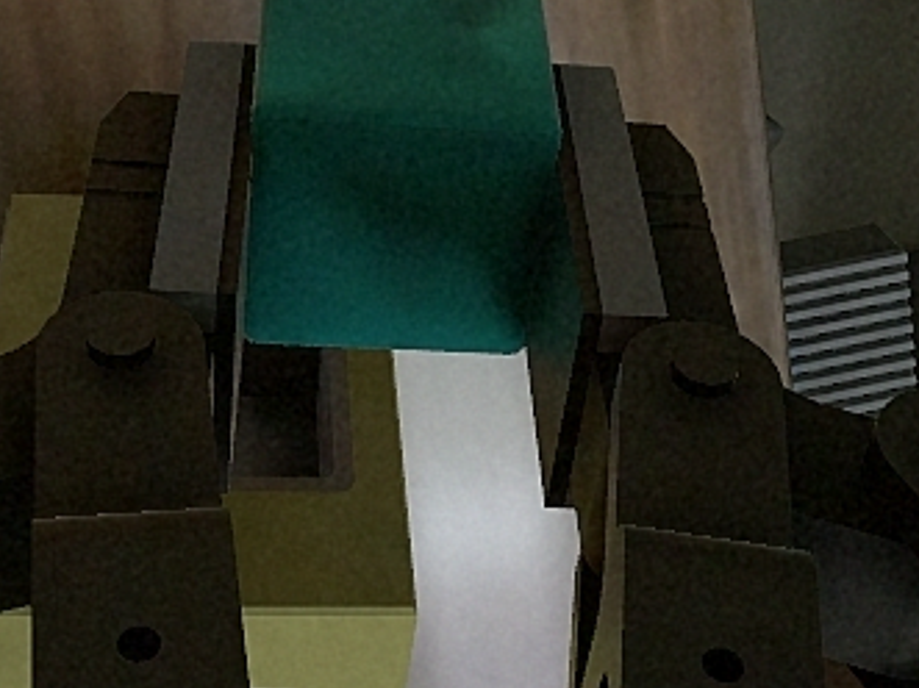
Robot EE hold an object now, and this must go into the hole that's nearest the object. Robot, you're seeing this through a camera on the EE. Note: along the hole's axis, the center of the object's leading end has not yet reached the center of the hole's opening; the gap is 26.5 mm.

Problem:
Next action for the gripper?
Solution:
Twist the object 3 deg anticlockwise, as seen from its back end. Shift the object 17.5 mm to the left and 8.5 mm away from the viewer. Then guide it straight in.

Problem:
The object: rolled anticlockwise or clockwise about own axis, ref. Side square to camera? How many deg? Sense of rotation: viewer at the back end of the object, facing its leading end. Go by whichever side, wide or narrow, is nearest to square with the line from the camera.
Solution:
4 deg anticlockwise

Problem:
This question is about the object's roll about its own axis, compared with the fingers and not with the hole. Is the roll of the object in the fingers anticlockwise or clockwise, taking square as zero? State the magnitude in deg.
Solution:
0 deg
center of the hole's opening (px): (202, 382)
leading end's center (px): (382, 264)
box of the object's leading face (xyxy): [240, 176, 525, 362]
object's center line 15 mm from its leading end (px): (395, 142)
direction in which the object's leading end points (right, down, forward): [-0.10, 0.79, 0.60]
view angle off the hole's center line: 45 deg
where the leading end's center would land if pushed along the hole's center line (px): (359, 450)
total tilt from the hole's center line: 1 deg
